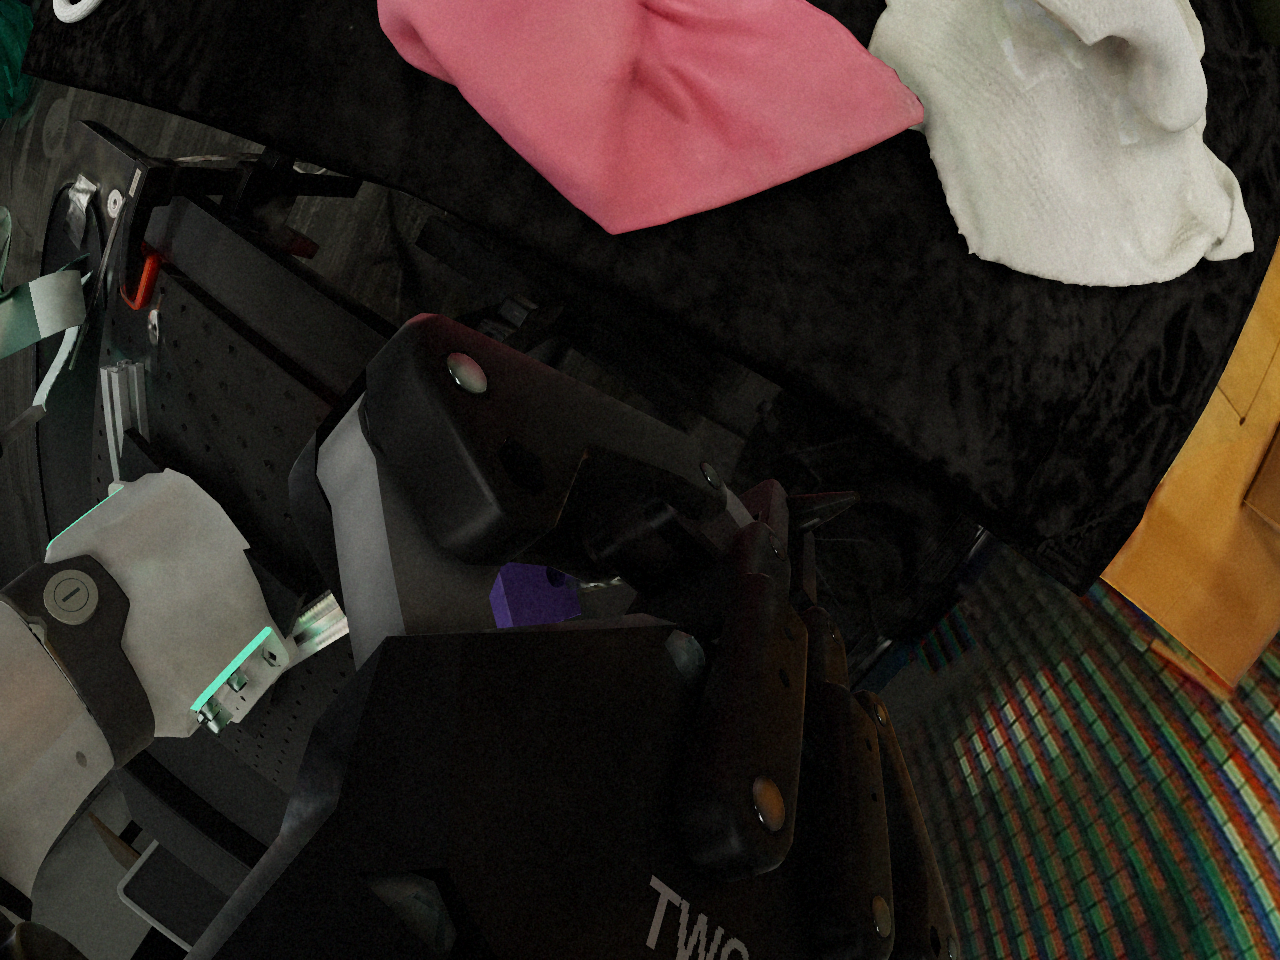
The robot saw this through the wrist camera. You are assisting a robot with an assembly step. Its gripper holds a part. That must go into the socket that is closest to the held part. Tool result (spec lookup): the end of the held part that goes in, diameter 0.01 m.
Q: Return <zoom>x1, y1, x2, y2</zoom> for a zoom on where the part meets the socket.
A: <zoom>510, 540, 610, 640</zoom>
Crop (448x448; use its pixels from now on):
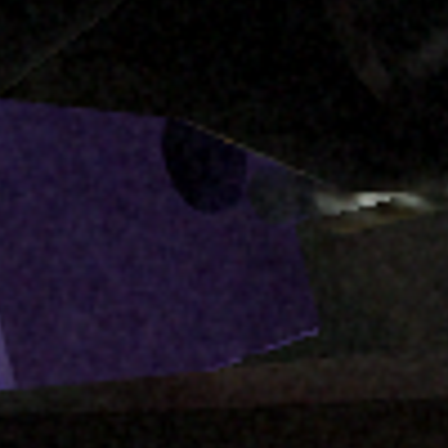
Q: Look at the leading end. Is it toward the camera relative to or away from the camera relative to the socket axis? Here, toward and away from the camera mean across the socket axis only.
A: toward
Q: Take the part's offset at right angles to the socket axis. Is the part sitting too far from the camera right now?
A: No
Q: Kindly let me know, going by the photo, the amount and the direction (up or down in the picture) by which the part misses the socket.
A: Down, 5.1 mm
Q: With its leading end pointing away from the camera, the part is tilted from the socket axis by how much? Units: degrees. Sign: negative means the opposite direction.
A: 24
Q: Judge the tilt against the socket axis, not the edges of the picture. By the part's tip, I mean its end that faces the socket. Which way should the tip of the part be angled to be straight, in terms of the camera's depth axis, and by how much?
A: Toward the camera, 24°
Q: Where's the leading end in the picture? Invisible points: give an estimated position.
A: (277, 193)
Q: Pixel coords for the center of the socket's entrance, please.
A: (205, 154)
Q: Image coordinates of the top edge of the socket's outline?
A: (190, 94)
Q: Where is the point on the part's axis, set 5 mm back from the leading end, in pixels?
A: (300, 187)
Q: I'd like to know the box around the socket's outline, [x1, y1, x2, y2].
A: [162, 94, 246, 214]
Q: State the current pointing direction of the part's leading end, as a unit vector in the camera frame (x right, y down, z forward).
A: [-0.51, 0.27, 0.81]
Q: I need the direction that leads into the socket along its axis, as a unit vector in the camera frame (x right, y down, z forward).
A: [-0.81, 0.27, 0.51]
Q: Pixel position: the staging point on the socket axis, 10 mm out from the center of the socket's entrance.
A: (283, 135)
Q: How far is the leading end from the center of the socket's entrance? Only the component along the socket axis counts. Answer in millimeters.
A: 9.1 mm
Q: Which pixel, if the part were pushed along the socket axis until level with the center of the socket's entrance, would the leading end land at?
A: (206, 209)
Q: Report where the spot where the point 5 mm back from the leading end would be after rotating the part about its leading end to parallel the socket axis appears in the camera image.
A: (318, 184)
